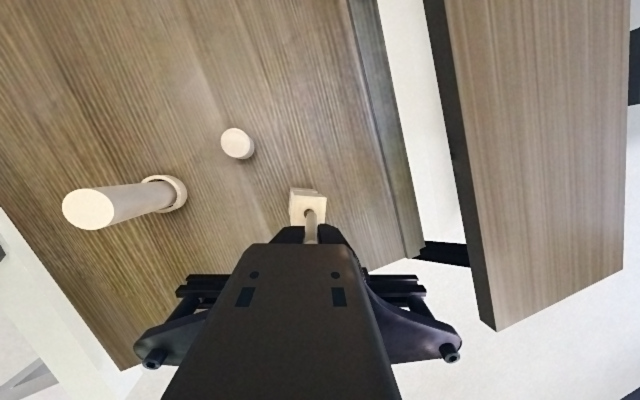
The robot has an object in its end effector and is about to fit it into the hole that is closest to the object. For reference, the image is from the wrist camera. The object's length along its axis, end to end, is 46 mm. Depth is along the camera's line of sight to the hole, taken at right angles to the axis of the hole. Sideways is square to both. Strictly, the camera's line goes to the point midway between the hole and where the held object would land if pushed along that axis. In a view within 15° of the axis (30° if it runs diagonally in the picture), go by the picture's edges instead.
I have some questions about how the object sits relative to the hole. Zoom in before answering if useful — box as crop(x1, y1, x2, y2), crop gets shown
crop(260, 170, 360, 270)
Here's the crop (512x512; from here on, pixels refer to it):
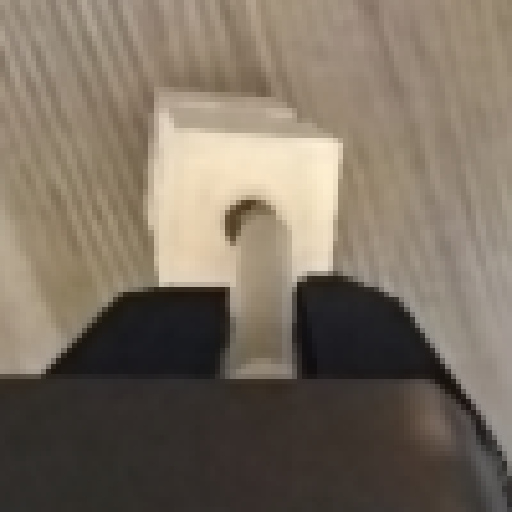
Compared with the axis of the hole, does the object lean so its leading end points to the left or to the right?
right
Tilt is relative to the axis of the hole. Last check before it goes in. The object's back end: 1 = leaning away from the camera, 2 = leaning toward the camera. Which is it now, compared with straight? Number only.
1
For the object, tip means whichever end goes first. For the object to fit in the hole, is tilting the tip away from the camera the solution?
Yes
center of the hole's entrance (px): [251, 225]
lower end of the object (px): [264, 238]
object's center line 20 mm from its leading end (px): [263, 292]
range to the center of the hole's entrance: 16.3 cm
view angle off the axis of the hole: 16°
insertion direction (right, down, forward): [-0.19, -0.16, 0.97]
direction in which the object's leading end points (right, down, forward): [-0.03, -0.29, 0.96]
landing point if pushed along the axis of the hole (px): [254, 222]
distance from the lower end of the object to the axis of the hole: 0.7 mm
